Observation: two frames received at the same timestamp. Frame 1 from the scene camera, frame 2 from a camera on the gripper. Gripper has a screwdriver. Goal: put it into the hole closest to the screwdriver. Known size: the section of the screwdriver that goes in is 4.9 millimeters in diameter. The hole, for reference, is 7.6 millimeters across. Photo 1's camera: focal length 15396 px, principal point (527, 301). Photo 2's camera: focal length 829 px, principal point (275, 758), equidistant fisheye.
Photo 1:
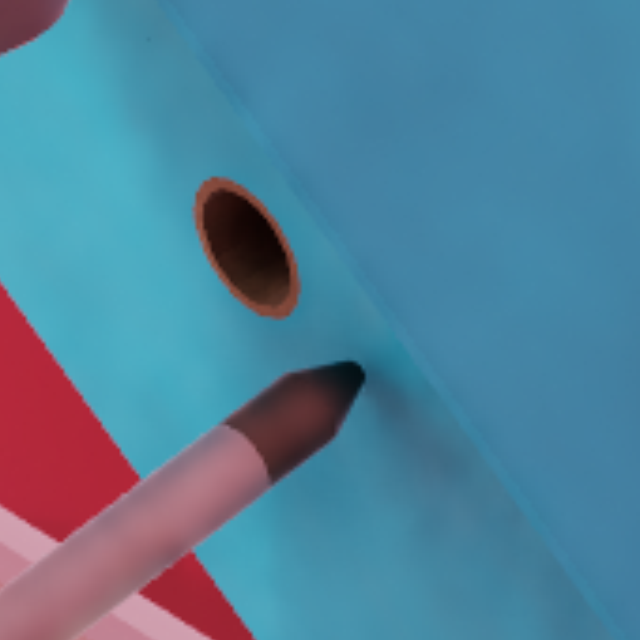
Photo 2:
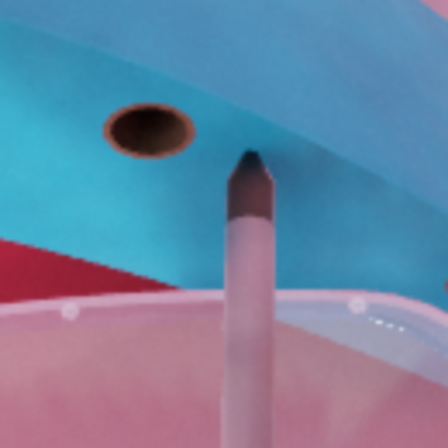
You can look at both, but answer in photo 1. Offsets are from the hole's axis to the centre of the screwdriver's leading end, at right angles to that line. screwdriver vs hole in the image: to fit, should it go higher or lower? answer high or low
high

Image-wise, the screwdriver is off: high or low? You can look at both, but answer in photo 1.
Low

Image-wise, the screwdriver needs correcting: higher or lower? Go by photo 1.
Higher

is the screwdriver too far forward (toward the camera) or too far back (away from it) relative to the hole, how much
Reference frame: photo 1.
too far forward, 4.7 mm

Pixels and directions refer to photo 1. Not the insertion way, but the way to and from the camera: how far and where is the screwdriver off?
4.7 mm too close to the camera

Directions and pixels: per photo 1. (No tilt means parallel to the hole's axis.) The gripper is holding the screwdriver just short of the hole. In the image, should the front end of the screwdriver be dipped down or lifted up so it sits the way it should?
down

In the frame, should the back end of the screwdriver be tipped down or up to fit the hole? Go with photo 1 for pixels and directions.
up

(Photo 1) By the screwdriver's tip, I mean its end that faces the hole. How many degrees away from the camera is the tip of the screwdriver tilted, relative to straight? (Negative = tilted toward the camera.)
-5°
